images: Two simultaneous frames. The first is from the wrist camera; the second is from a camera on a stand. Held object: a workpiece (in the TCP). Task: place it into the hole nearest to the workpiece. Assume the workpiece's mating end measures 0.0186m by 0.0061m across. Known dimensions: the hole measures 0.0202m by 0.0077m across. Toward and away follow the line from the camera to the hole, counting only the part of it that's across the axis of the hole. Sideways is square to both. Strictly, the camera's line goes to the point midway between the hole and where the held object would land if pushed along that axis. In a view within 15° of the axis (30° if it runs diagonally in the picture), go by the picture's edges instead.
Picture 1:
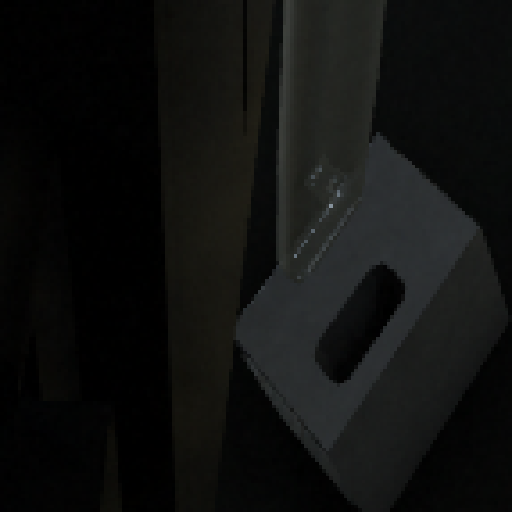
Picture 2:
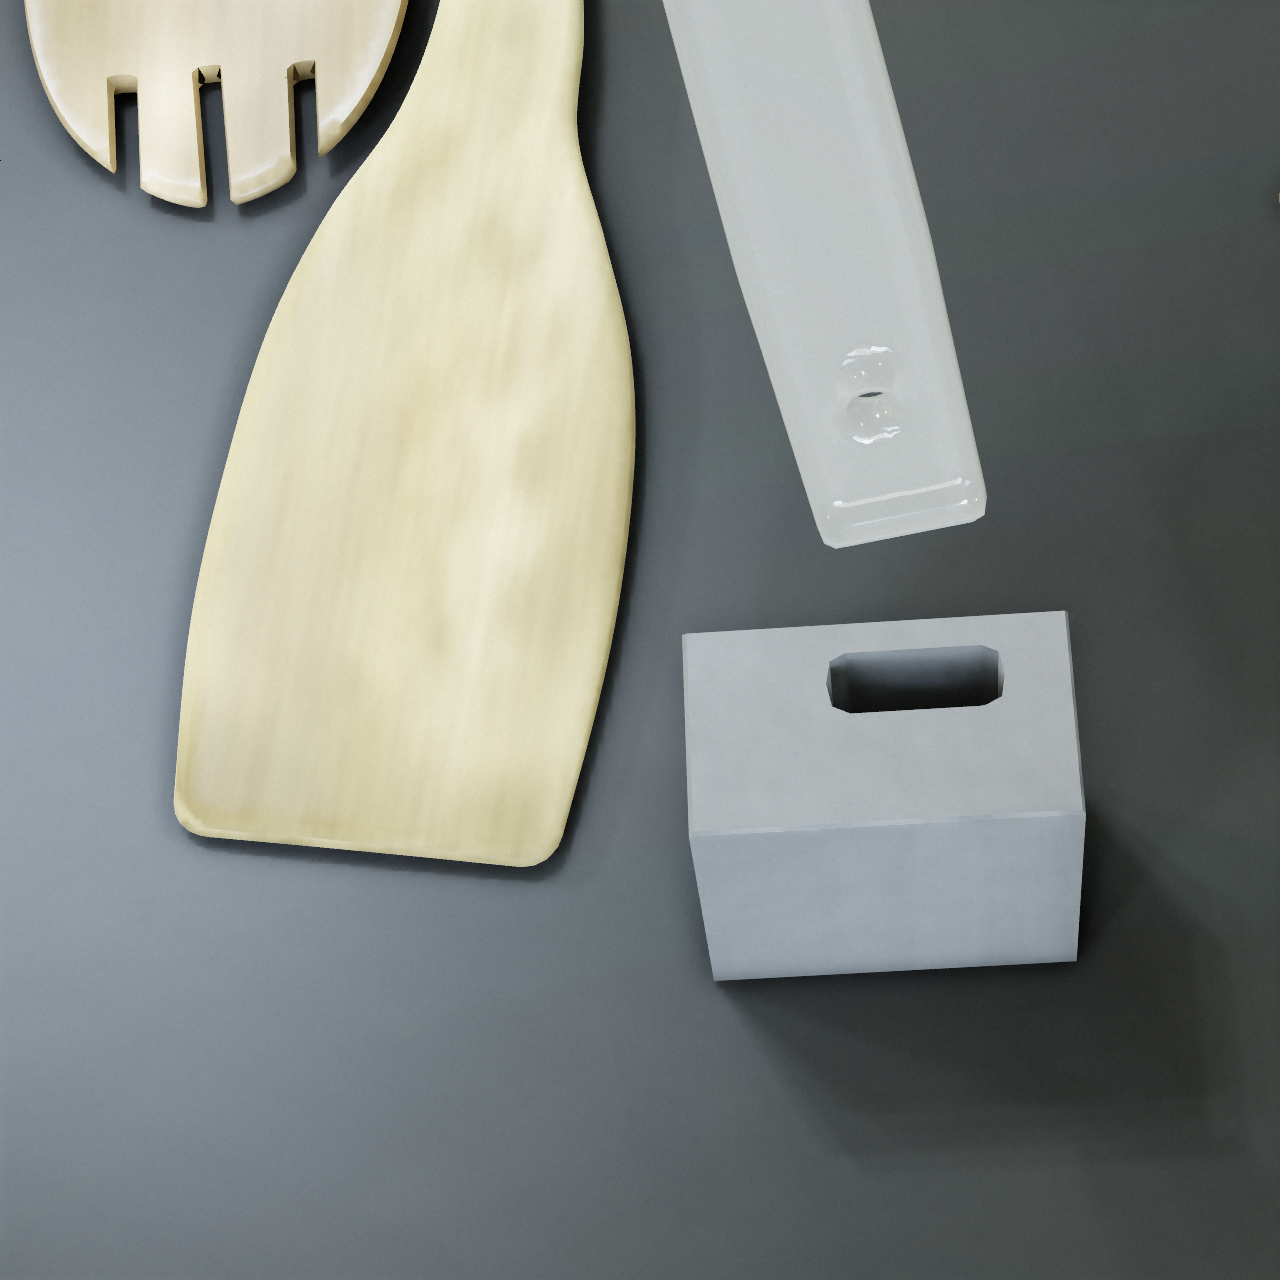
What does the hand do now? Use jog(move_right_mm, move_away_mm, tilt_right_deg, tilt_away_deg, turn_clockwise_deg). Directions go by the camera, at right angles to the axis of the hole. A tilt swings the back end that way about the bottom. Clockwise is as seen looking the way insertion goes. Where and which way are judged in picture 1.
jog(-0.5, -0.1, -12, 8, 4)
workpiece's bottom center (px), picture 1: x=320, y=231
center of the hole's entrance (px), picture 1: x=360, y=321
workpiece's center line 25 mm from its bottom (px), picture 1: x=325, y=164
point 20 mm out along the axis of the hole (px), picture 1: x=337, y=275
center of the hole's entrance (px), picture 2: x=915, y=679
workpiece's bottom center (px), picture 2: x=905, y=521
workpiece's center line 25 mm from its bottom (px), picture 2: x=860, y=361
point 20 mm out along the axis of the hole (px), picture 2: x=912, y=596
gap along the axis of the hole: 36.4 mm
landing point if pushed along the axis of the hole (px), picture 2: x=911, y=678
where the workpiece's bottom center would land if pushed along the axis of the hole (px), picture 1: x=362, y=319
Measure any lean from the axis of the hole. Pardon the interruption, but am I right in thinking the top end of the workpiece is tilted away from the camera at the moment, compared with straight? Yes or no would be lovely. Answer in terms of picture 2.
Yes
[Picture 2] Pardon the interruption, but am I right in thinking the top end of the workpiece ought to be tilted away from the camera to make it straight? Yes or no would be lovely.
No
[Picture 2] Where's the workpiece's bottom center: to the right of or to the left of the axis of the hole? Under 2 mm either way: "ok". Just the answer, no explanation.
ok
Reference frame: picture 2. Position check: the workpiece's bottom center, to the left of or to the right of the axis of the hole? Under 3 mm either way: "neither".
neither
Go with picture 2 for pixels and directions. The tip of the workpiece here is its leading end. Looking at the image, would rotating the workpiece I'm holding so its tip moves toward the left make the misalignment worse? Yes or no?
No
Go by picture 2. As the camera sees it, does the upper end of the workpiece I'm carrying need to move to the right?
Yes
